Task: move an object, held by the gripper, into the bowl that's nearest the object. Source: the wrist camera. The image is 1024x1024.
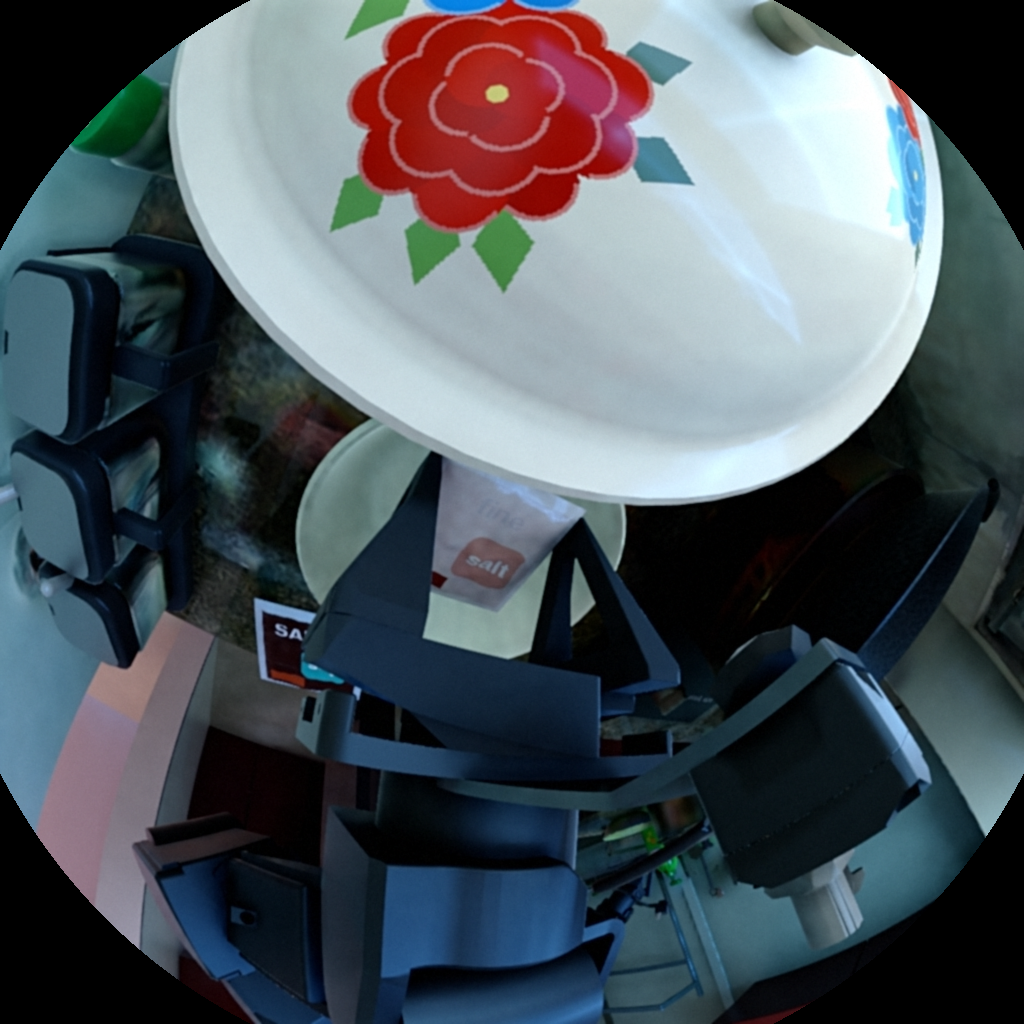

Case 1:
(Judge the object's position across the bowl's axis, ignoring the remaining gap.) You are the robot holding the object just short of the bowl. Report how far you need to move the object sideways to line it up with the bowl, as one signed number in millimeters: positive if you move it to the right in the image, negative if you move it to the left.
-5.7 mm
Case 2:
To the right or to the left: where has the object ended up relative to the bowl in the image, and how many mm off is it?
To the right, 5.7 mm
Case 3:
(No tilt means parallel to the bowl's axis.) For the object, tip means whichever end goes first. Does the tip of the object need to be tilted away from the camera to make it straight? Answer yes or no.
yes
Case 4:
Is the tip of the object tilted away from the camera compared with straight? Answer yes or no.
no
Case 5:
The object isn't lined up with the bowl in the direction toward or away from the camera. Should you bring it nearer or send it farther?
Farther
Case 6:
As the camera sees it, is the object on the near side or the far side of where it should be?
the near side
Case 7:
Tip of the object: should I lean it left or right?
Left.
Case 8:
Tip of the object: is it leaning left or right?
Right.
